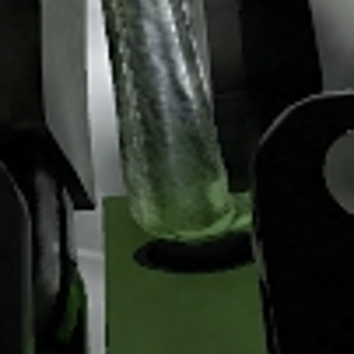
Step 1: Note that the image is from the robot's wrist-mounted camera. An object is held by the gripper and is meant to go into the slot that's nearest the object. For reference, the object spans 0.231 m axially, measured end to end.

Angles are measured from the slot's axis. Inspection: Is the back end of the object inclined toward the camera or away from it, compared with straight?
The back end is inclined 3° away from the camera.
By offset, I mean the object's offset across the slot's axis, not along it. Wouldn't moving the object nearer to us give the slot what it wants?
No
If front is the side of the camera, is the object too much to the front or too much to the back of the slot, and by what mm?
Too much to the front, 3.2 mm.
